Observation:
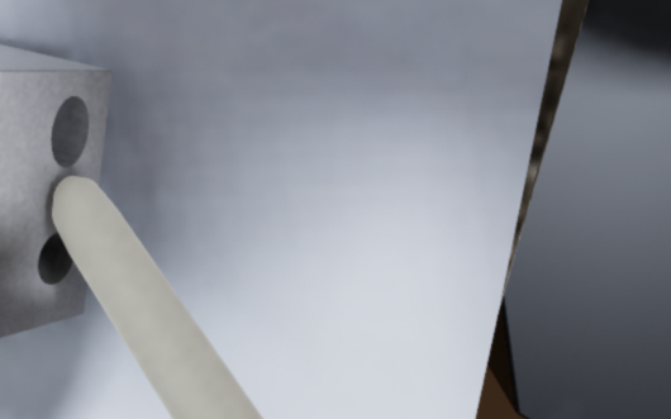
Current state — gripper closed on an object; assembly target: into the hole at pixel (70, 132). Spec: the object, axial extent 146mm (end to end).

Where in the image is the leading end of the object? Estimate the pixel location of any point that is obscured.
(67, 192)
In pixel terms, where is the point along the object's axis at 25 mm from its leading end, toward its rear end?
(122, 274)
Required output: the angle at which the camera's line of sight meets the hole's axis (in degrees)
52
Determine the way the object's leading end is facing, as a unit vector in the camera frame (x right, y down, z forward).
[-0.47, -0.59, 0.65]
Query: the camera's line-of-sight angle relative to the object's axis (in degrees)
40
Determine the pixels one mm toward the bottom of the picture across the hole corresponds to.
5.6
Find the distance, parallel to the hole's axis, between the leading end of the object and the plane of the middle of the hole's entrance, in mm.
2 mm
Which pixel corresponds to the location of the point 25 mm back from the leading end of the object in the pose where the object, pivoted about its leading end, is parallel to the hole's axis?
(182, 226)
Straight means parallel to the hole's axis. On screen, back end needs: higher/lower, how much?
Higher, 24°
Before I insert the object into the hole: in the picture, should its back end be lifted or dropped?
Lifted
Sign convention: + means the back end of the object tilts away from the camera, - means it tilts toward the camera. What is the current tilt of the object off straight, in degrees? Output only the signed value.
-21
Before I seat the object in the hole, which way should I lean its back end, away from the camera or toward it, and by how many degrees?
Away from the camera, by 21 degrees.
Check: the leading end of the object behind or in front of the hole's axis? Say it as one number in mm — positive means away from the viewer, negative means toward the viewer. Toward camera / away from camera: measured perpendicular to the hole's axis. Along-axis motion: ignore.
1
